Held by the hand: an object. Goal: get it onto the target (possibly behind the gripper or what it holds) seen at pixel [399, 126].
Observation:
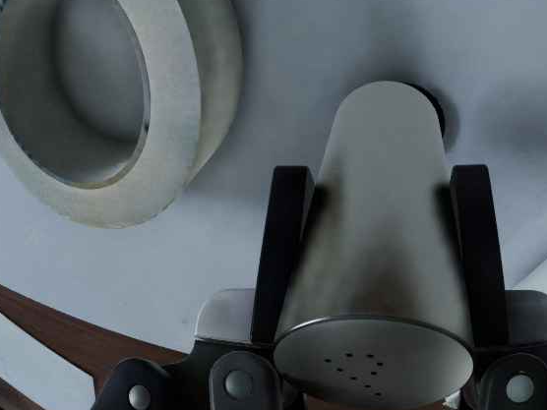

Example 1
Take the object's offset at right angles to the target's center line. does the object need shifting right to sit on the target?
yes
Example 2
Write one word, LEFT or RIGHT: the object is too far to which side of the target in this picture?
LEFT
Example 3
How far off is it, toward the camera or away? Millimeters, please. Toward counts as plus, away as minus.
+8 mm
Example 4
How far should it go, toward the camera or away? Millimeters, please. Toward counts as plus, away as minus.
-8 mm
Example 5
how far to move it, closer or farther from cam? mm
farther, 8 mm
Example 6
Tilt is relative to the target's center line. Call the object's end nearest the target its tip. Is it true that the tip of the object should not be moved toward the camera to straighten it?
Yes
